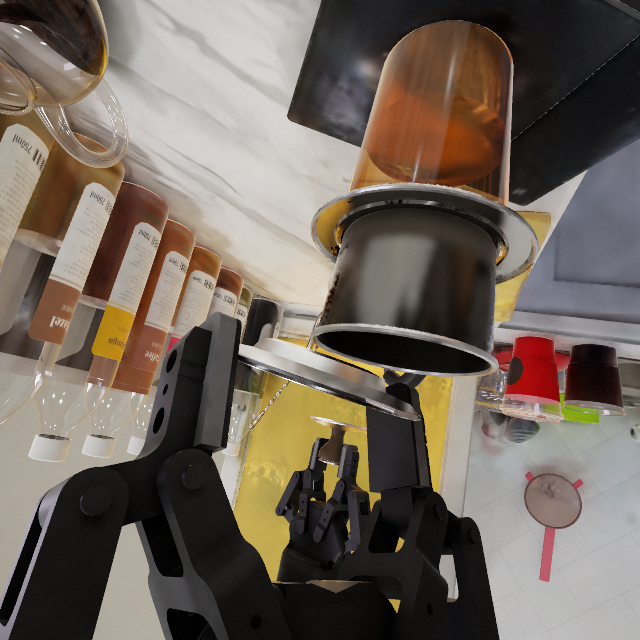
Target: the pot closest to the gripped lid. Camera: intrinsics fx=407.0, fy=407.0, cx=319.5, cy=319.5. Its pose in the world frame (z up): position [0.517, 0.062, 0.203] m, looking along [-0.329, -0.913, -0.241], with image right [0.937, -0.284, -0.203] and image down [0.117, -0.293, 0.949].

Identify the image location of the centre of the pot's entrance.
(399, 356)
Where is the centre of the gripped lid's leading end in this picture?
(323, 355)
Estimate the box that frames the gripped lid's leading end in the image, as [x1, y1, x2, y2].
[262, 334, 385, 376]
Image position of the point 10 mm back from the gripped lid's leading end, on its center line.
(314, 383)
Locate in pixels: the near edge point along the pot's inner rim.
(411, 338)
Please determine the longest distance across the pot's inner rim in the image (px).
178 px
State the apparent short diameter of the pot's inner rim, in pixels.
34 px
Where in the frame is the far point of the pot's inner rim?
(391, 369)
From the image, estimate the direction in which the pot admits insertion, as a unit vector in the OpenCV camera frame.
[0.20, -0.95, 0.24]
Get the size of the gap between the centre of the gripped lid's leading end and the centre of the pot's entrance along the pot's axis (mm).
10.1 mm
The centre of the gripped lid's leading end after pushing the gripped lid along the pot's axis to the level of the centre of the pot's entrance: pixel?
(329, 327)
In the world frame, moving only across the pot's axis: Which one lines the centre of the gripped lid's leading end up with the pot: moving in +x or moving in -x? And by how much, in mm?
+x, 20.6 mm
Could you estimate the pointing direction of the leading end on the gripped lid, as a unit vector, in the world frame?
[0.16, 0.08, -0.98]
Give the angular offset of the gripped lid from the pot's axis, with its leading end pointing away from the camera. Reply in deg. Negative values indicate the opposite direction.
-6
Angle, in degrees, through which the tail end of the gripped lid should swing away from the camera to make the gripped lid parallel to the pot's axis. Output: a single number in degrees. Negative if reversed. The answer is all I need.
-6
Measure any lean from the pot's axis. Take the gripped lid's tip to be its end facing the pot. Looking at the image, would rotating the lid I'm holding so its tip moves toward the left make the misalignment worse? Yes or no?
No
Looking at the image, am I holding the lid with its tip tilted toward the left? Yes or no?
No
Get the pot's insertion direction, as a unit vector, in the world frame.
[0.00, 0.00, -1.00]
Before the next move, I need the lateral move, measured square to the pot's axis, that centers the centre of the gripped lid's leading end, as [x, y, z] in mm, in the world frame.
[20.6, -34.2, 0.0]
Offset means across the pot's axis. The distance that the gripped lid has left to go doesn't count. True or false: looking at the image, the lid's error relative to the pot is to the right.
False
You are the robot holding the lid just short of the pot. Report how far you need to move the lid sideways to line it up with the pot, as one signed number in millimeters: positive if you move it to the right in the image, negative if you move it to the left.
+27.5 mm
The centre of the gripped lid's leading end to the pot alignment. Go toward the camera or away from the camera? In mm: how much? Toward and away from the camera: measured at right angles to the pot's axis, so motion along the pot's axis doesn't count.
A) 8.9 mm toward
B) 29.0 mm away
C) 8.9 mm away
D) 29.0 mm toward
B
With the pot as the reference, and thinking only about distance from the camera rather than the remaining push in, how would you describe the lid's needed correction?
Further from the camera
